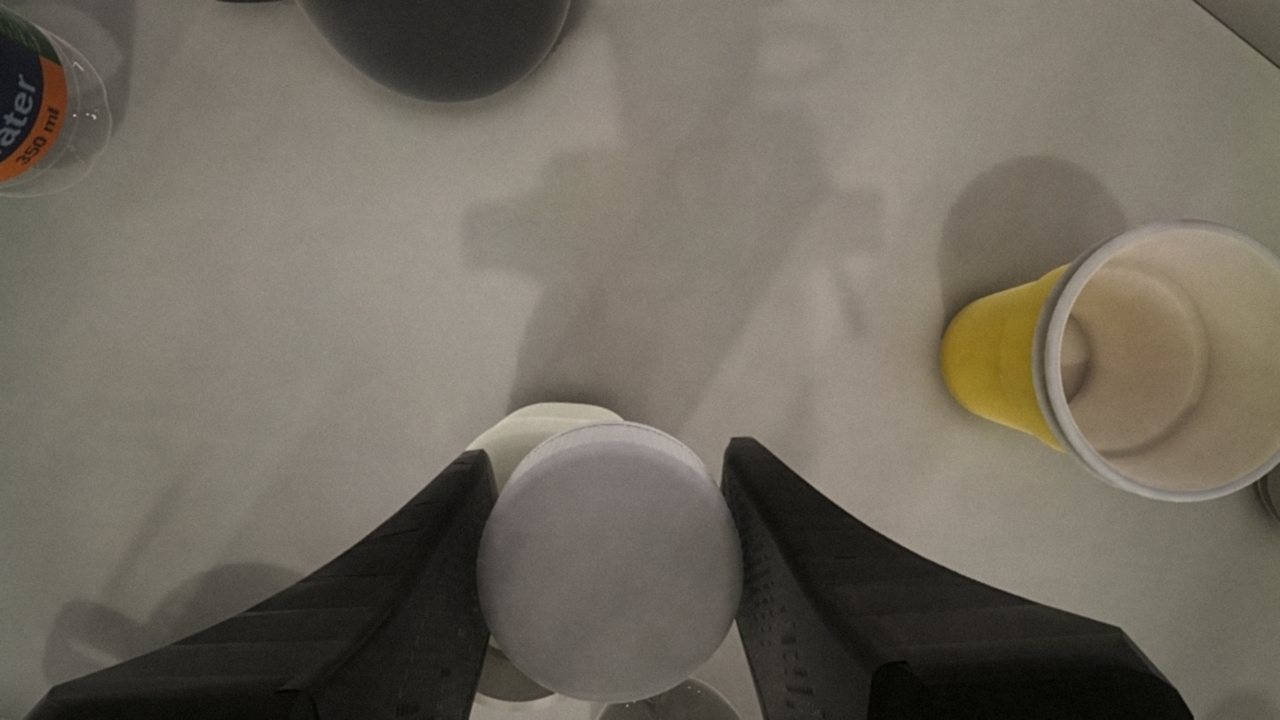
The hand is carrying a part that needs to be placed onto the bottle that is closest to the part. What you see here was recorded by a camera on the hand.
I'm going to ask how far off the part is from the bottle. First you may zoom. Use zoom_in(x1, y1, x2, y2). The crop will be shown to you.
zoom_in(350, 70, 1000, 720)
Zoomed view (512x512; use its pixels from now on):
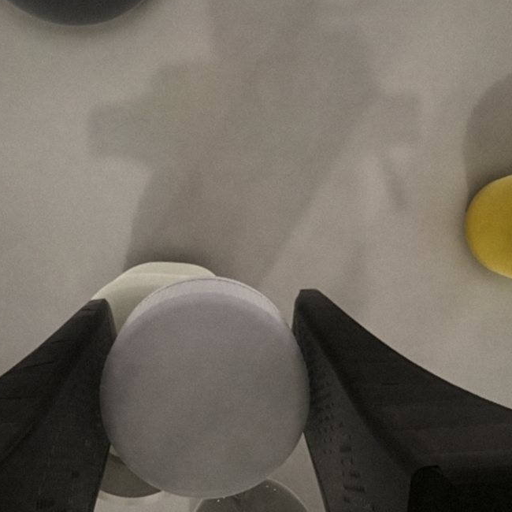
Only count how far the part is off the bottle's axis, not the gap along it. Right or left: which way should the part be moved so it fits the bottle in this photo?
left
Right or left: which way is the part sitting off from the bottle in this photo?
right
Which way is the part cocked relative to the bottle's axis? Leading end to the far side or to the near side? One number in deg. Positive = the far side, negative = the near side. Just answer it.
-3.6
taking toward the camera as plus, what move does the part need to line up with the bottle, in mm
-16.8 mm
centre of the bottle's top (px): (133, 429)
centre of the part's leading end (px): (206, 367)
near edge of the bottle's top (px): (147, 353)
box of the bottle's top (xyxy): [55, 352, 210, 506]
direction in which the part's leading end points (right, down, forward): [-0.03, -0.07, 1.00]
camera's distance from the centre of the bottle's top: 12.9 cm
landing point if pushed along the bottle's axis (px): (206, 362)
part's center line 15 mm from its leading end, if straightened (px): (206, 389)
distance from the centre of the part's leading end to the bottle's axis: 21.2 mm
